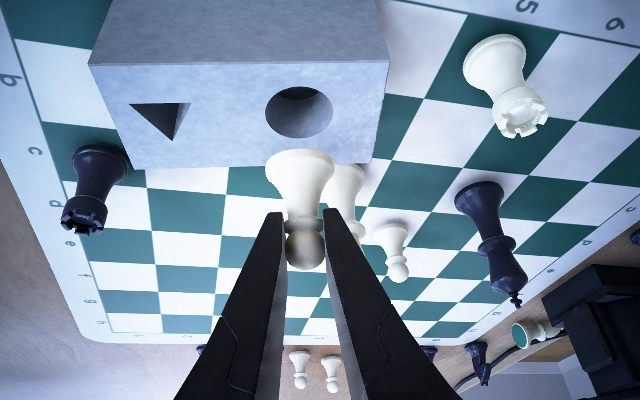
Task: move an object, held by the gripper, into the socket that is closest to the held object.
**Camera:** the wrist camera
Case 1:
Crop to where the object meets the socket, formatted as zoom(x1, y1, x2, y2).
zoom(170, 0, 470, 300)
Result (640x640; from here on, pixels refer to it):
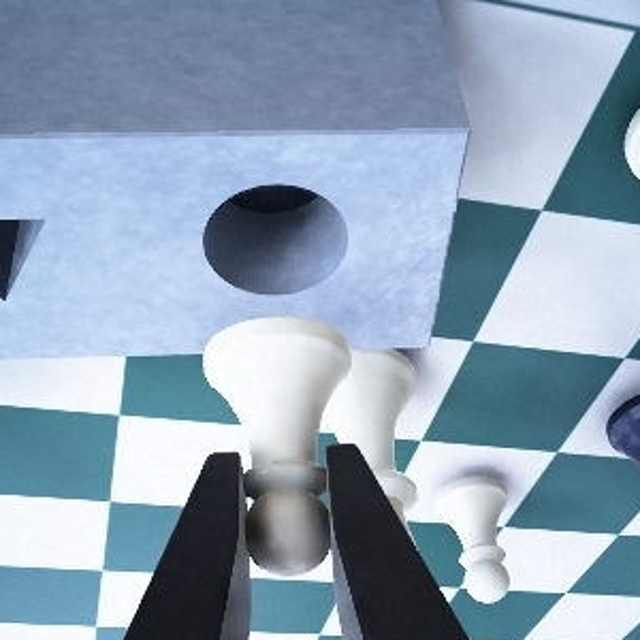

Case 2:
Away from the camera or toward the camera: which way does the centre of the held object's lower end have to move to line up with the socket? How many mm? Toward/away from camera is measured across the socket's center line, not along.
toward, 4.2 mm

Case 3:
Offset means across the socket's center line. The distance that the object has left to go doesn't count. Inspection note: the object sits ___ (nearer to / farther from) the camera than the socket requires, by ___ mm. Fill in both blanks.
Farther from, 4.2 mm

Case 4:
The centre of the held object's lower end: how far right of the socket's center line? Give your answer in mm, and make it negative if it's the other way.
-0.7

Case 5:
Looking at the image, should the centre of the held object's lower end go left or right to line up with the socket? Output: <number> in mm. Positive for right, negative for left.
+0.7

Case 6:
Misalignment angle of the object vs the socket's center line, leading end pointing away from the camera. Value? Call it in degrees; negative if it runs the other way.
-14

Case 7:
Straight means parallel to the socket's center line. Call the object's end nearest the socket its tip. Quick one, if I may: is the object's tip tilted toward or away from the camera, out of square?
Toward

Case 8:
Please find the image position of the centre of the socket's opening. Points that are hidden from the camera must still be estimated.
[276, 243]

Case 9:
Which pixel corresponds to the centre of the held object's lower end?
[277, 349]

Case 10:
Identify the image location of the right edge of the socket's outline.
[348, 239]

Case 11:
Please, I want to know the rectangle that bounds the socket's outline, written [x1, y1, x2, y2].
[203, 184, 348, 295]

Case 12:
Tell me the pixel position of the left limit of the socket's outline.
[203, 247]

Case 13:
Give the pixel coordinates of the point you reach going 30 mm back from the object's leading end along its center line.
[289, 556]

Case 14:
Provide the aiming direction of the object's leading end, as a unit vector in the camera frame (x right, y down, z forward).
[-0.07, -0.91, 0.40]

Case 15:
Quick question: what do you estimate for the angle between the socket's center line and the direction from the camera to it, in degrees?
42 deg

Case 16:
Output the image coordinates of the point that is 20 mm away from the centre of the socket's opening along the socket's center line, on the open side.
[282, 343]

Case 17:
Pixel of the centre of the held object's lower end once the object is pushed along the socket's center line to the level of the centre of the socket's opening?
[272, 264]

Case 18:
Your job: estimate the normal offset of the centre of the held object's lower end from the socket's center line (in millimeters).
4.3 mm
